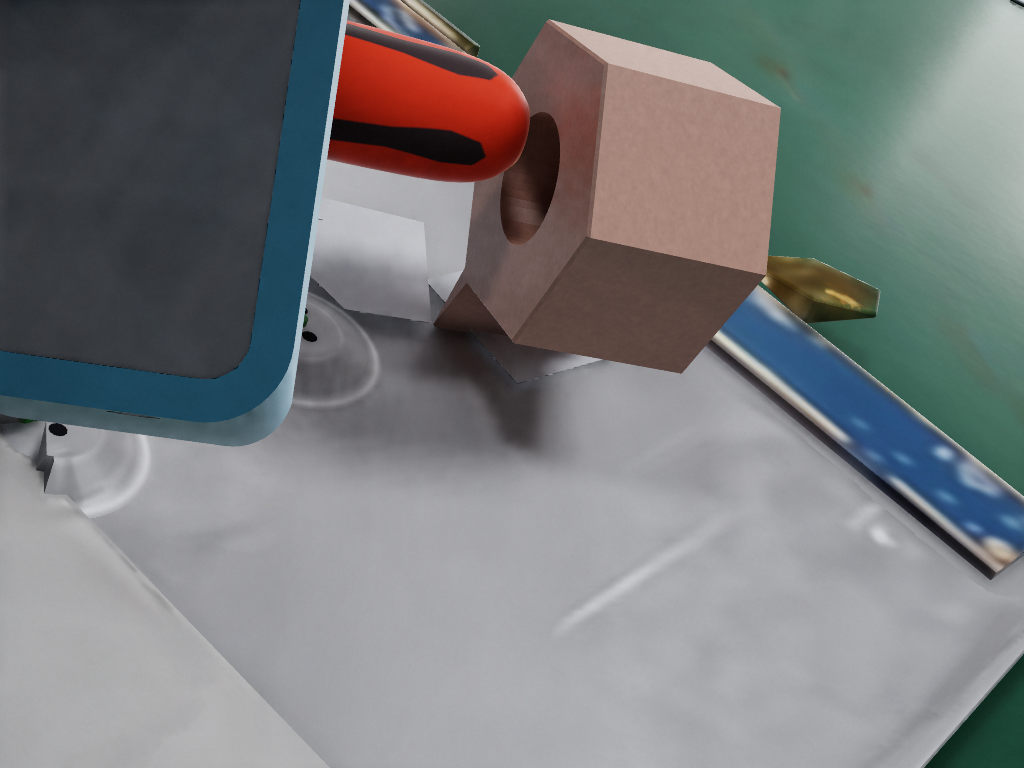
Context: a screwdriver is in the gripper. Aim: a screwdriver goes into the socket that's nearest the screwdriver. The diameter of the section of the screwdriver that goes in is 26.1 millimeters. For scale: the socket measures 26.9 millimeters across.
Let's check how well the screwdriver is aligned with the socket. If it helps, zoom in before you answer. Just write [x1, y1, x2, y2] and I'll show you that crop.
[230, 0, 600, 370]
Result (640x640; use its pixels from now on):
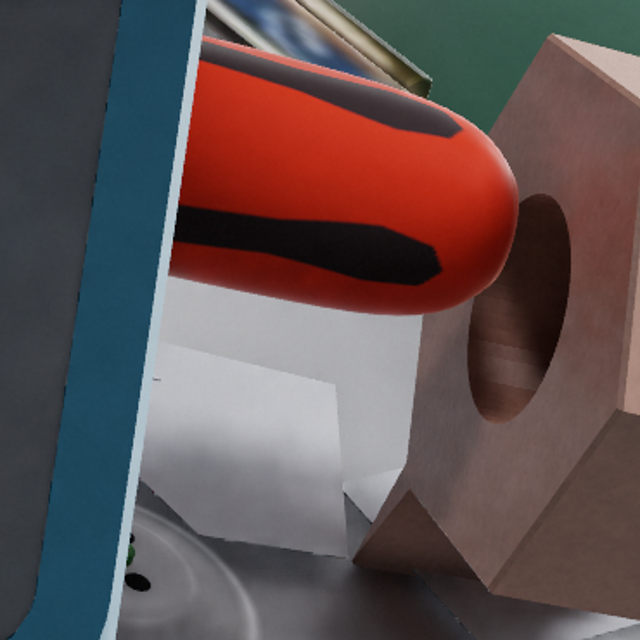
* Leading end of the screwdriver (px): x=505, y=231
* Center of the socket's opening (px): x=517, y=308
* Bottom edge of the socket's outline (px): x=491, y=423
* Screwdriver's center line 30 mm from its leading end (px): x=253, y=173
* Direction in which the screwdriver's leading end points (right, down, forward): [0.93, 0.17, 0.33]
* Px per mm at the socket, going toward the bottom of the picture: 8.7
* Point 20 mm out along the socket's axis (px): x=358, y=273
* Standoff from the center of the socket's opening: 4 mm
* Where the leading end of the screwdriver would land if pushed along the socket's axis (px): x=537, y=239

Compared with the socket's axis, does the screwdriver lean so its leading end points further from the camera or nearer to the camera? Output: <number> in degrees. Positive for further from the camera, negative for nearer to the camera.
-4.5

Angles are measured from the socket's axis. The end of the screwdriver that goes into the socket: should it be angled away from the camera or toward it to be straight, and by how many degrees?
Away from the camera, 4.5°

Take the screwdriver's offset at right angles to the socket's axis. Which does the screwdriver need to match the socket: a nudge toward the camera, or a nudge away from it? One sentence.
It needs a nudge away from the camera.

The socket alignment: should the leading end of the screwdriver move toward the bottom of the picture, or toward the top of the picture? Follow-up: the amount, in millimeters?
Down, 8 mm
